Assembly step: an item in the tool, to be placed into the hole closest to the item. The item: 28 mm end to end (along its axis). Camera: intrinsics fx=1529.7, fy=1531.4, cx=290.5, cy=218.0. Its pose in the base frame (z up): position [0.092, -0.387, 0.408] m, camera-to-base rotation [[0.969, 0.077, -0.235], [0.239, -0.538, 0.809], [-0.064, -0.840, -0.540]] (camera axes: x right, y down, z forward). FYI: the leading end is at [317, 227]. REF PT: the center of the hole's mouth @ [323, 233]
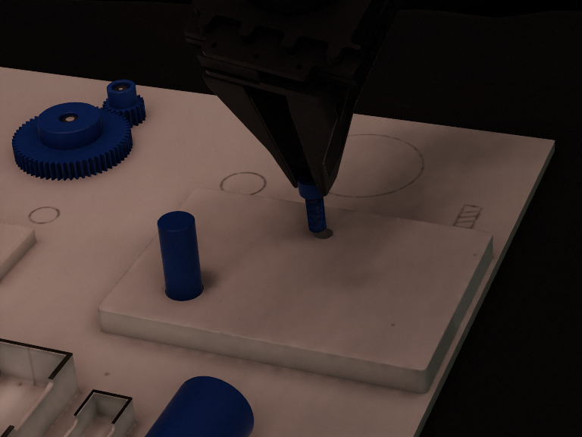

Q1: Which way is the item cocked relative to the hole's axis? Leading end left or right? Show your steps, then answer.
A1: Leading end at [317, 227]
20 mm back along its center line: [313, 192]
If it were straight, that would be at [315, 190]
The difference has a component of 2.1 px left
At about 2.21 px/mm, that's 2.1 / 2.21 = 1.0 mm
Its upper end leans asin(1.0 / 20) = 3° that way, so its leading end points right
=> Right
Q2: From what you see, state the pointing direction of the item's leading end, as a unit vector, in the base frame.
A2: [0.03, 0.07, -1.00]
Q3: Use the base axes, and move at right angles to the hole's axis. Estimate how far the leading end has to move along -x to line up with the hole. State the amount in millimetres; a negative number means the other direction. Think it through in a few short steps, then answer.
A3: Move right ≈ 2.4 mm, along [0.97, 0.26, 0.00]
Move to the far side ≈ 0.2 mm, along [-0.26, 0.97, 0.00]
x: 2.4 × 0.97 + 0.2 × -0.26 = 2.3 mm
=> -2.3
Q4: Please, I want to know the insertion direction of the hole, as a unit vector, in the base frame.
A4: [0.00, 0.00, -1.00]
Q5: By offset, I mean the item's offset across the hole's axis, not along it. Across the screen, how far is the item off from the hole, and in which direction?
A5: 2.4 mm to the left
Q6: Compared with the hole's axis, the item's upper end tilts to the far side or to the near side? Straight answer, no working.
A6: Near side
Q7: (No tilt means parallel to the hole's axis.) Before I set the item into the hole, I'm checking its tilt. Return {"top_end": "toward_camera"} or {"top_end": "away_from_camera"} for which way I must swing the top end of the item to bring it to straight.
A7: {"top_end": "away_from_camera"}
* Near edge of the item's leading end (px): [317, 232]
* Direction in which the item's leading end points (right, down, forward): [0.11, 0.80, 0.59]
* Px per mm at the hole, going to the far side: 1.2
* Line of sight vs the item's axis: 53 deg
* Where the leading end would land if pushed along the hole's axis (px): [318, 233]
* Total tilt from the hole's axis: 4 deg
